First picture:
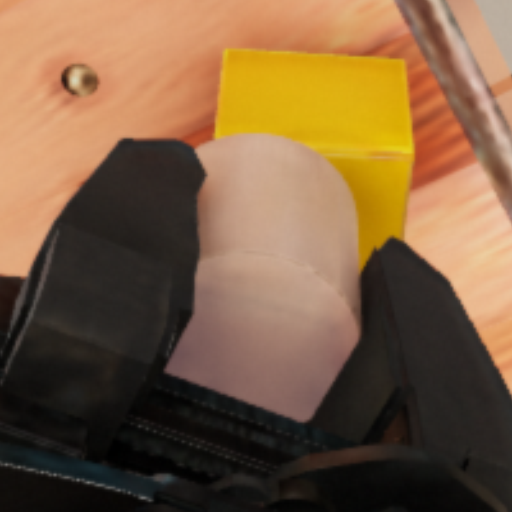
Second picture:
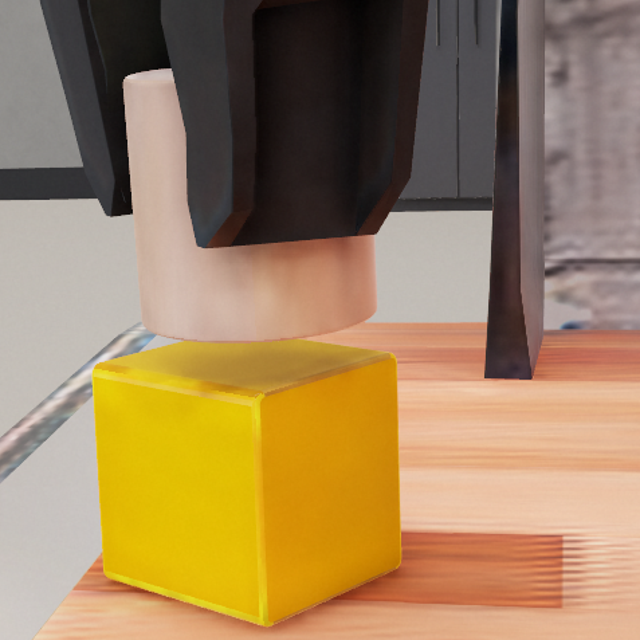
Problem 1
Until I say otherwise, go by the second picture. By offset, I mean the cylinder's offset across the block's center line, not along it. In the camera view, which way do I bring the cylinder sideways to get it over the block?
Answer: To the left
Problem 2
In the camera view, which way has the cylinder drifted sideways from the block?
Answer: To the right
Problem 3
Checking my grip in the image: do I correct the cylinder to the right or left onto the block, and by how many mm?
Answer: Left, 2.1 mm
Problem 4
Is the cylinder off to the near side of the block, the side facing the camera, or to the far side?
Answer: near
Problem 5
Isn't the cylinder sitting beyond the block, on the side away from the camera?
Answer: No
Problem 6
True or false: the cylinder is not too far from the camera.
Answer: True
